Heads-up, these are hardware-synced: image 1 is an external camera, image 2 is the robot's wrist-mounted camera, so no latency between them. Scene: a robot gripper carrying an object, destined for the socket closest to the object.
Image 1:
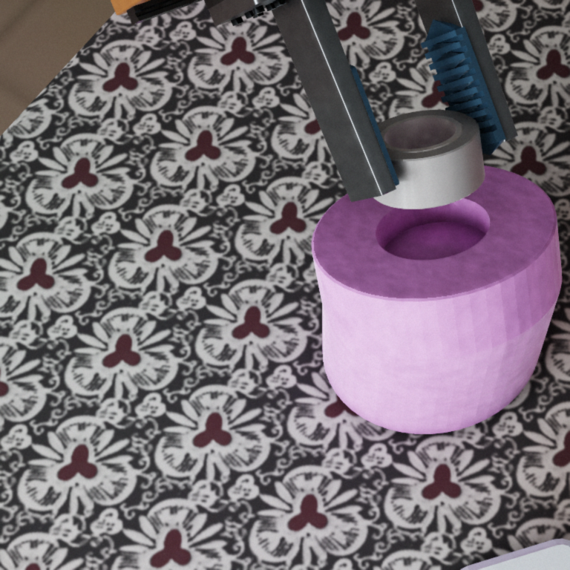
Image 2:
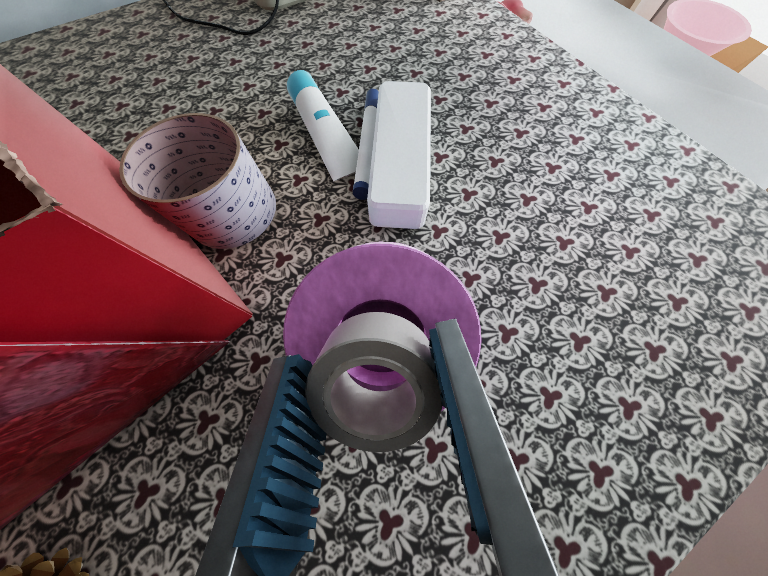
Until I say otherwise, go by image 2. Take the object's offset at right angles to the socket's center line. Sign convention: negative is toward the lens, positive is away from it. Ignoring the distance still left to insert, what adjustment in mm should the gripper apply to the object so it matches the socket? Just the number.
1.9
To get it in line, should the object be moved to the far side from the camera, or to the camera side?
To the far side from the camera, 1.9 mm.
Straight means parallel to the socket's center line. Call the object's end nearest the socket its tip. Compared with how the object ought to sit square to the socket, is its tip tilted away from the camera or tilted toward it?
Toward it
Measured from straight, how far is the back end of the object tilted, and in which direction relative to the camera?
5°, away from the camera
